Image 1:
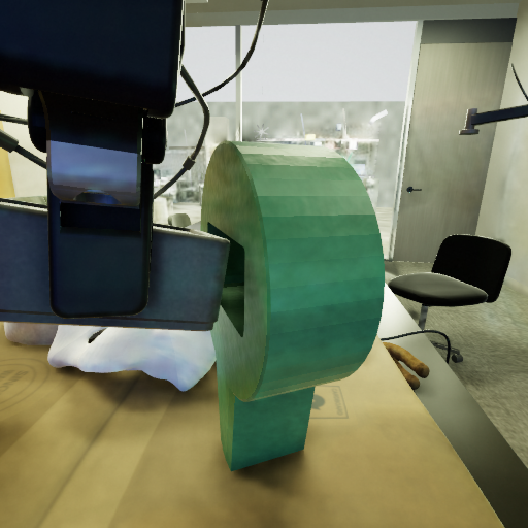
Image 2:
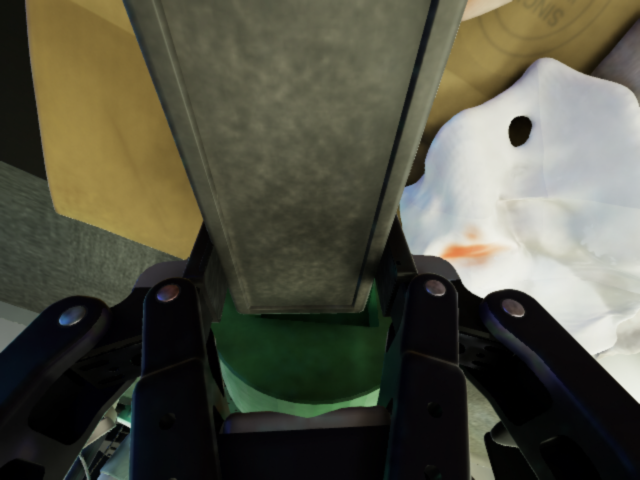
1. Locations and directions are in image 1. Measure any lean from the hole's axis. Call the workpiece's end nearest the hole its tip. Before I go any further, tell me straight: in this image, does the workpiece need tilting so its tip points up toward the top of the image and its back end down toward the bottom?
Yes
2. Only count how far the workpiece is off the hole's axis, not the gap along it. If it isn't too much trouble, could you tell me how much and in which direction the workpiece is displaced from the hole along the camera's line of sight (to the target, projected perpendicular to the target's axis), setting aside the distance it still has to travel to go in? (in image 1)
7.1 mm toward the camera
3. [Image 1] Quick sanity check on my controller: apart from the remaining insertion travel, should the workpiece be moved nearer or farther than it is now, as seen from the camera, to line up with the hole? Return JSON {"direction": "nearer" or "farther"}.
{"direction": "farther"}
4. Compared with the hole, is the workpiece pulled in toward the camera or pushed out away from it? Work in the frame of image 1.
Pulled in
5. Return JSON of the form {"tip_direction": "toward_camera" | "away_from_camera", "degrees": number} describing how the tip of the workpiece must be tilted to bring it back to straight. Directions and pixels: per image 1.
{"tip_direction": "toward_camera", "degrees": 2}
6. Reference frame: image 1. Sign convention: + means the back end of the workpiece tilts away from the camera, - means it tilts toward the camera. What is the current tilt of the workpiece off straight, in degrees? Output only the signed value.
-2
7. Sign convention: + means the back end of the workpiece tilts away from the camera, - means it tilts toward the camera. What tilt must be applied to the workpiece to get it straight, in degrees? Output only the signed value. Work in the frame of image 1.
+2
